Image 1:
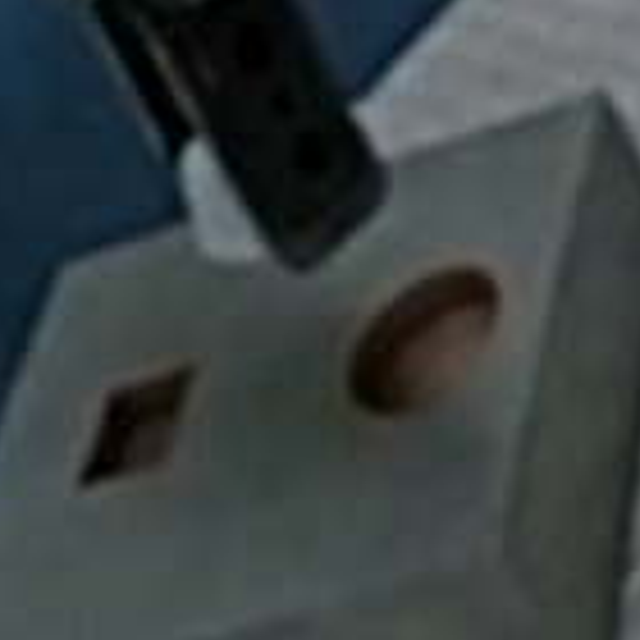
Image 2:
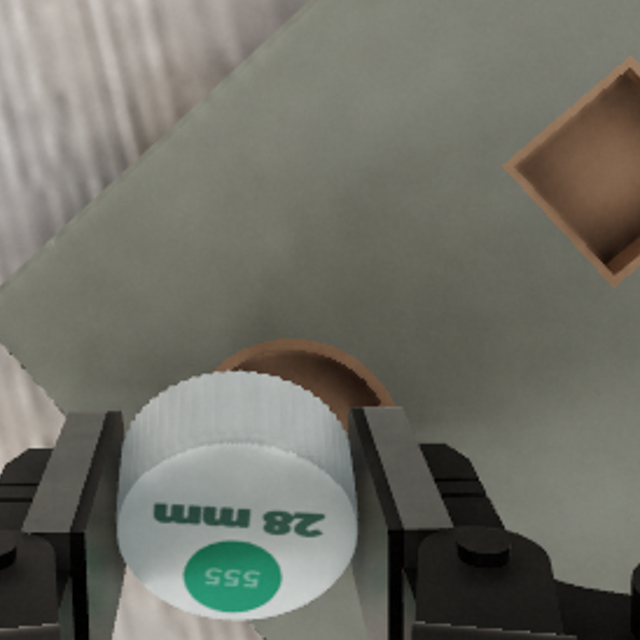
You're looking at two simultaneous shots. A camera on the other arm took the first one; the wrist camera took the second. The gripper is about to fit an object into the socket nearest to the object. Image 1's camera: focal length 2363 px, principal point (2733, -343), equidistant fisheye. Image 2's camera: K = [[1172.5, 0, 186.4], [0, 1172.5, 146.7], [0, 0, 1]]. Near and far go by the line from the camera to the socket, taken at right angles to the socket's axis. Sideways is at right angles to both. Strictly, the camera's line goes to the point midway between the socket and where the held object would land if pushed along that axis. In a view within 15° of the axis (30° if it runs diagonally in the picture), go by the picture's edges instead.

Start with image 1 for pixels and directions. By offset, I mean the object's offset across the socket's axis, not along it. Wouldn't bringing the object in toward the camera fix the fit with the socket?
No

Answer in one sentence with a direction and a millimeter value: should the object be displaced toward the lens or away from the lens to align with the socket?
It should be displaced 7.4 mm away from the lens.

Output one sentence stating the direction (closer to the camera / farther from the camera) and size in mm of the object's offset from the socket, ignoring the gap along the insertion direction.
The object is 7.4 mm closer to the camera.

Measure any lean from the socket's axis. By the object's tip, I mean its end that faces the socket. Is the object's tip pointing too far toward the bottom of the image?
Yes

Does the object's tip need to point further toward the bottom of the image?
No

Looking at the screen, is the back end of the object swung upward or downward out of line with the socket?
upward

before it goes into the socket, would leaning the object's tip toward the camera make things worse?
yes

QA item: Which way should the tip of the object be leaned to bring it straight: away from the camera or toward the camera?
The tip should be leaned 10.4° away from the camera.

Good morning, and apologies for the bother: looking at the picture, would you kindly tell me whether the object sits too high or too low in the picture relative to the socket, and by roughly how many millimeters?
Too low, by 7.6 mm

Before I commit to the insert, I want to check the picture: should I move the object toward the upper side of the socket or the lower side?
Move it toward the upper side in the picture.

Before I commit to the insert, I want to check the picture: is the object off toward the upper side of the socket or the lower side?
It's off toward the lower side in the picture.
